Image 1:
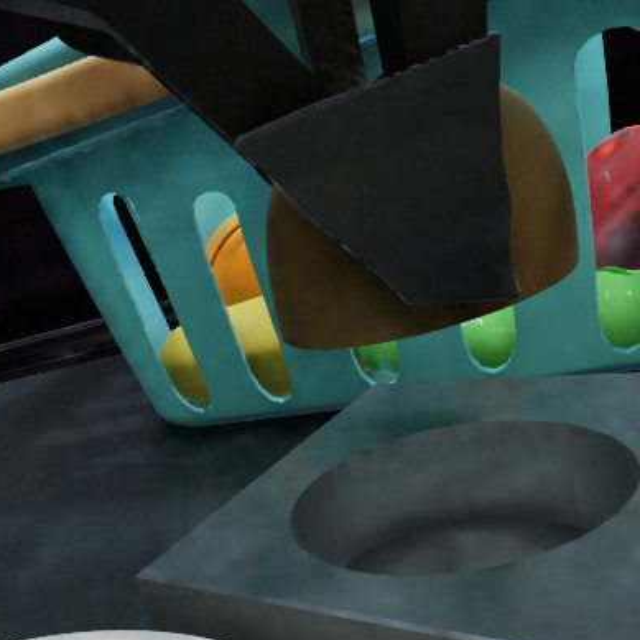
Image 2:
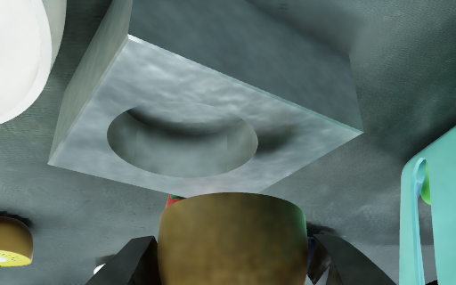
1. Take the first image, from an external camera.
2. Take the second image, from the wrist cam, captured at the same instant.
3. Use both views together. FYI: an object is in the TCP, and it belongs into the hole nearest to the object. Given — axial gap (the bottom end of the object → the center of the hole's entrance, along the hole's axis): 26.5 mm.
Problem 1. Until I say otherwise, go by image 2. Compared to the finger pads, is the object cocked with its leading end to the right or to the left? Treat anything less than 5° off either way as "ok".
ok
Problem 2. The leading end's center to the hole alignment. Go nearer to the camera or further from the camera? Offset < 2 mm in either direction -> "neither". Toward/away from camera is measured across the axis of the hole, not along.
neither
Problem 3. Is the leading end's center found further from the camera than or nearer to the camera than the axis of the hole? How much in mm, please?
further, 0.9 mm
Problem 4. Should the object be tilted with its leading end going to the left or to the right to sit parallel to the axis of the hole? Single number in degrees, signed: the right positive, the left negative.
1
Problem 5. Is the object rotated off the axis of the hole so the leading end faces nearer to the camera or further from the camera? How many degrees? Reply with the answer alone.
further, 1°
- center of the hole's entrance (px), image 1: (450, 488)
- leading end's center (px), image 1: (421, 301)
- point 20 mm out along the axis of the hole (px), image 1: (430, 371)
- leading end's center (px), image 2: (231, 219)
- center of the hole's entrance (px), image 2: (182, 145)
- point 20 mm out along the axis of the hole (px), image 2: (179, 198)
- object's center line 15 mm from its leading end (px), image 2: (232, 266)
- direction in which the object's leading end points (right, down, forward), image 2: [-0.02, -0.86, 0.52]
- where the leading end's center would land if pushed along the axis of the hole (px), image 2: (230, 147)
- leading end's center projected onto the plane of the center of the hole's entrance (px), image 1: (446, 446)
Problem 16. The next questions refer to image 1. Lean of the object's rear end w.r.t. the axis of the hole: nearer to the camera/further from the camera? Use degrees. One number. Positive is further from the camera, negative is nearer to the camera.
1
